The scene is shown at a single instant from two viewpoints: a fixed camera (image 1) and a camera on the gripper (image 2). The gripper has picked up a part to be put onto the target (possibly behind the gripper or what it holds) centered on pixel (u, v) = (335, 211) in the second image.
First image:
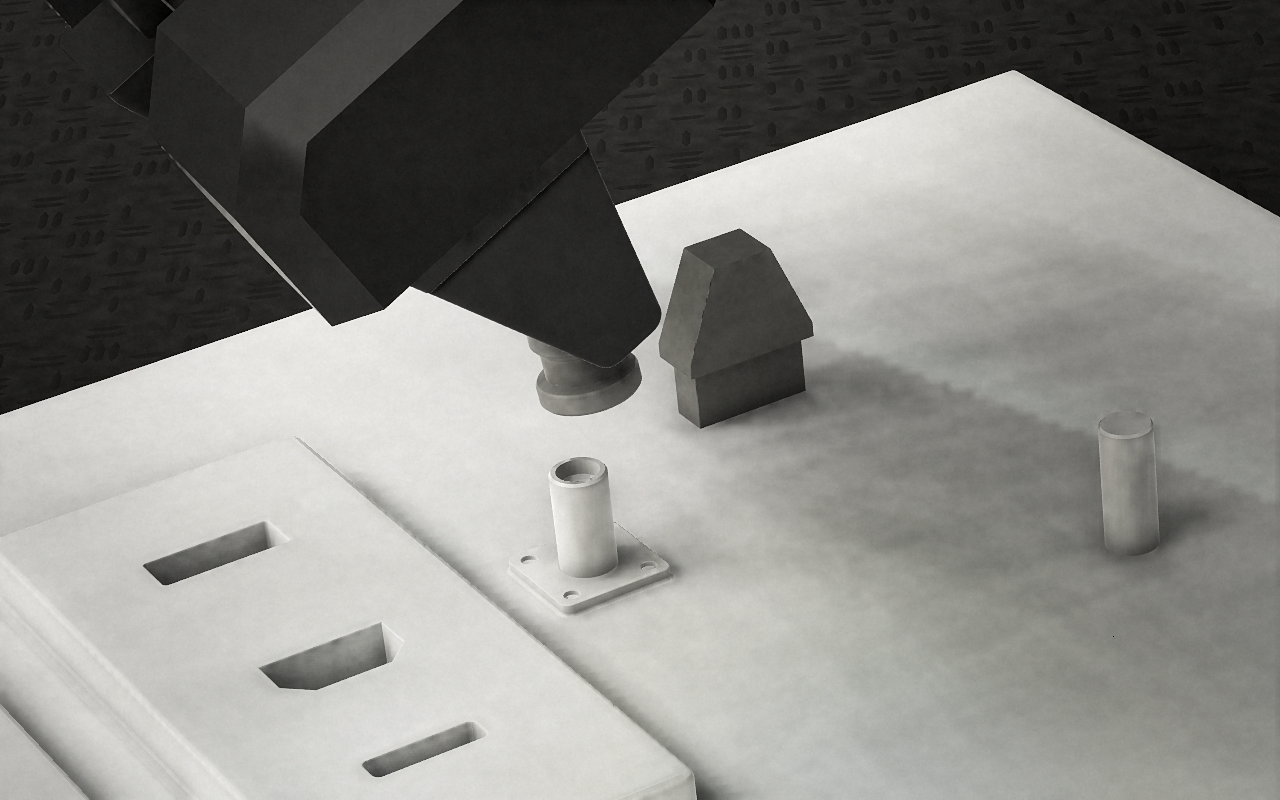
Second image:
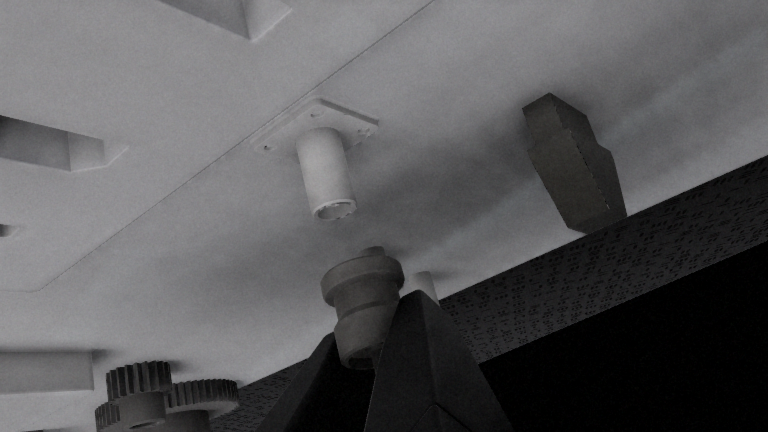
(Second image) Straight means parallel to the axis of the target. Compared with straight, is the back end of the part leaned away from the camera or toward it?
Toward the camera
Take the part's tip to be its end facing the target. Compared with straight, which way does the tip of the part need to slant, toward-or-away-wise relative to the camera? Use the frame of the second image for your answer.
Toward the camera
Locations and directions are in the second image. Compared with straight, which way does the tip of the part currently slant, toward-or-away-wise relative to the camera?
Away from the camera
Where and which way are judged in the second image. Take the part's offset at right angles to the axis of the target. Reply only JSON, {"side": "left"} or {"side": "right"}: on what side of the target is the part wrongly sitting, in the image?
{"side": "right"}
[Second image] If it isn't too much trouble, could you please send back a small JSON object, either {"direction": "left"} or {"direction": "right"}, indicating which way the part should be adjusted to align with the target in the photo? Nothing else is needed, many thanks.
{"direction": "left"}
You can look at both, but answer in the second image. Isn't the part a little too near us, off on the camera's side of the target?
No
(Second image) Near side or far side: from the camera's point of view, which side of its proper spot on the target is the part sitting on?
Far side
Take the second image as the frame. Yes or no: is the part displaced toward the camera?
No
